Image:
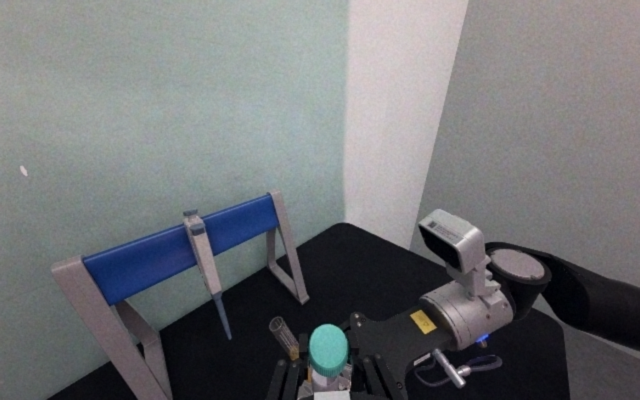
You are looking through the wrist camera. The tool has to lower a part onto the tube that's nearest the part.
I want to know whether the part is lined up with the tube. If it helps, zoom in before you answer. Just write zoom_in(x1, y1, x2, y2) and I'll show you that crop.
zoom_in(280, 300, 380, 400)
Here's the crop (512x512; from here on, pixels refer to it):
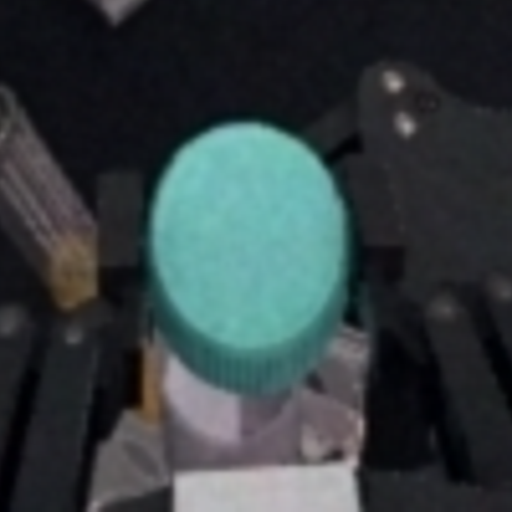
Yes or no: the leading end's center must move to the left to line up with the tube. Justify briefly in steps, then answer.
Leading end at (246, 264), tube at (228, 346)
Gap along the axis ≈ 29.2 mm
Pushed straight on, it lands at (246, 350)
Its miss has a component of 18.1 px to the right
Scale that way ≈ 5.44 px/mm
Offset = 18.1 / 5.44 = 3.3 mm
Answer: Yes
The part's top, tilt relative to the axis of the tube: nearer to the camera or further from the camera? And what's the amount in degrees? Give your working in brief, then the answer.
Leading end at (246, 264)
10 mm back along its center line: (247, 238)
If it were straight, that would be at (246, 231)
The difference has a component of 6.6 px nearer to the camera
At about 6.81 px/mm, that's 6.6 / 6.81 = 1.0 mm
Its top leans asin(1.0 / 10) = 6° that way, so its leading end points further from the camera
Answer: Nearer, 6°
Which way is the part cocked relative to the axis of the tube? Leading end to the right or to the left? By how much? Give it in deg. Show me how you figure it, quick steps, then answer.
Leading end at (246, 264)
10 mm back along its center line: (247, 238)
If it were straight, that would be at (246, 231)
The difference has a component of 0.5 px to the right
At about 6.05 px/mm, that's 0.5 / 6.05 = 0.1 mm
Its top leans asin(0.1 / 10) = 1° that way, so its leading end points to the left
Answer: Left, 1°
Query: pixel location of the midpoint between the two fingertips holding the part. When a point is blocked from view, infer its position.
(242, 181)
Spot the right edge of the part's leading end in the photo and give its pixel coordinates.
(347, 265)
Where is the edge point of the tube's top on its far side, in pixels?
(228, 258)
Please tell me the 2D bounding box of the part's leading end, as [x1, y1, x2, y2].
[146, 154, 347, 395]
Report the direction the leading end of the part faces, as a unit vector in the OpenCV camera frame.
[0.01, 0.85, 0.53]
